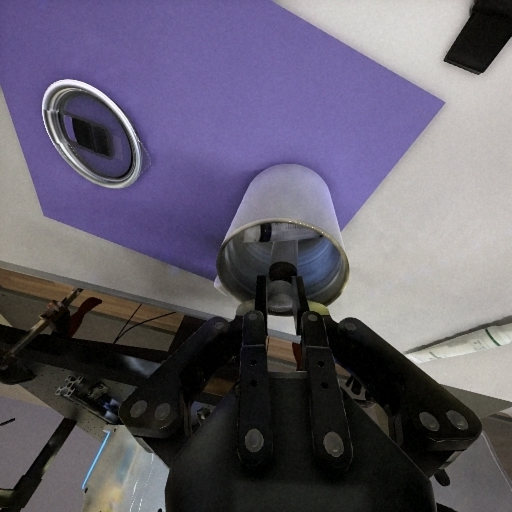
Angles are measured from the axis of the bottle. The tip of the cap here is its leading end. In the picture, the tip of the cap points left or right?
left
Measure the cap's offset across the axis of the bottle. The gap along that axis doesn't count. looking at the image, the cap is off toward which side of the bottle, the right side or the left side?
the left side
